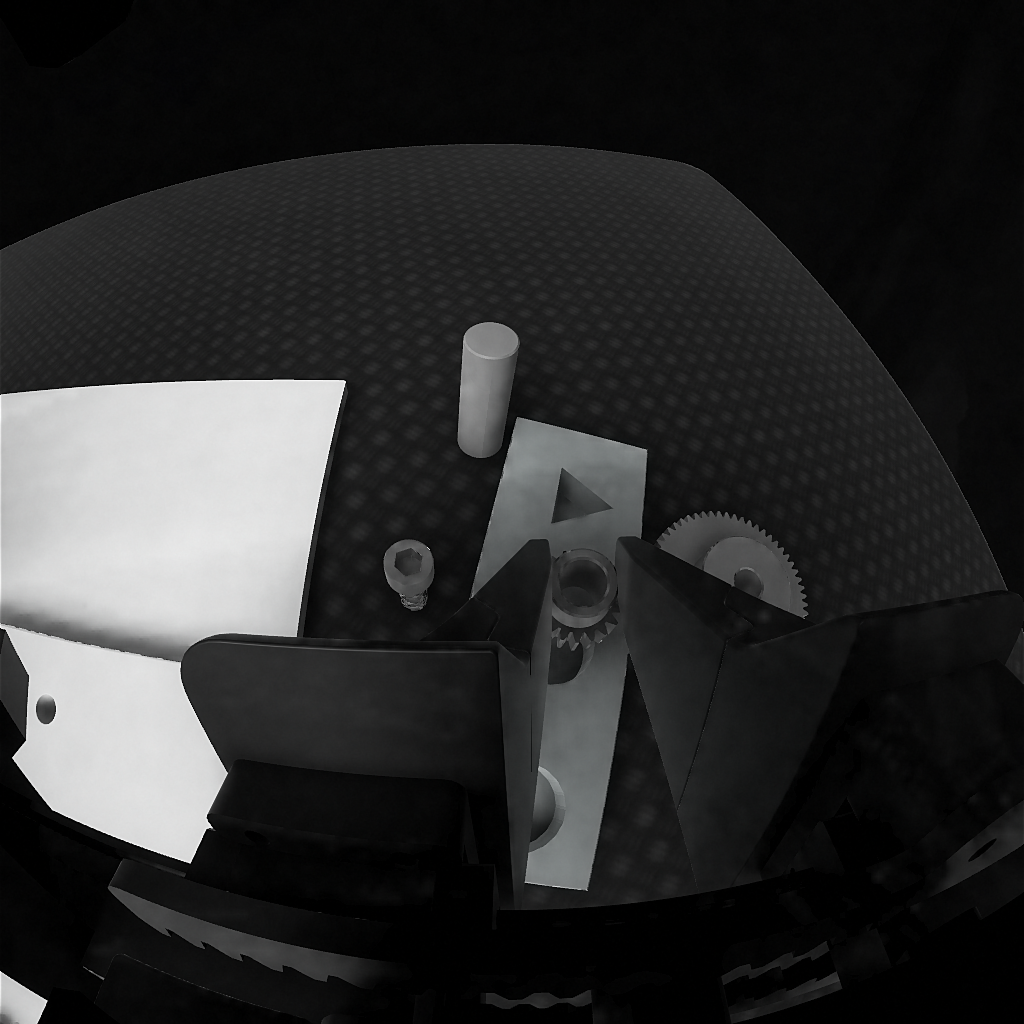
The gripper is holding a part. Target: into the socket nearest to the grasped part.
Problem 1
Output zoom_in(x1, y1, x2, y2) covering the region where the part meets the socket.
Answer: zoom_in(450, 520, 660, 730)
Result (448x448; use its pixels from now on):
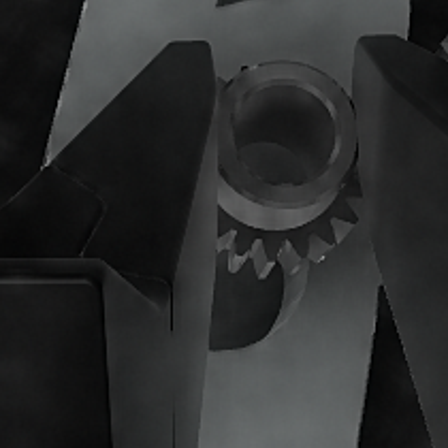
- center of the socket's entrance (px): [215, 256]
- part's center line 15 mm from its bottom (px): [278, 147]
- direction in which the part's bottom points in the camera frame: [0.01, 0.42, 0.91]
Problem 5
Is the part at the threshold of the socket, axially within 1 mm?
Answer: no
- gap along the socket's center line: 10.2 mm
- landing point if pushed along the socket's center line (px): [245, 209]
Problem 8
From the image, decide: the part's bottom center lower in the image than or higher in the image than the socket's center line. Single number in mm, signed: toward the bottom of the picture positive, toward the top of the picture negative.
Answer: -6.2
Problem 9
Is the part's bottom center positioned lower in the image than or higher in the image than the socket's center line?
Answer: higher
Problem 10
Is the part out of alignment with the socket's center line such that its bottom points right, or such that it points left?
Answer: right
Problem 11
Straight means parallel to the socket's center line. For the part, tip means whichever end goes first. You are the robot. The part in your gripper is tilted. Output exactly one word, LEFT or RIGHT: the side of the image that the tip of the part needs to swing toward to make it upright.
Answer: LEFT
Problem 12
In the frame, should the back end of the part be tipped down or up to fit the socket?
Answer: up
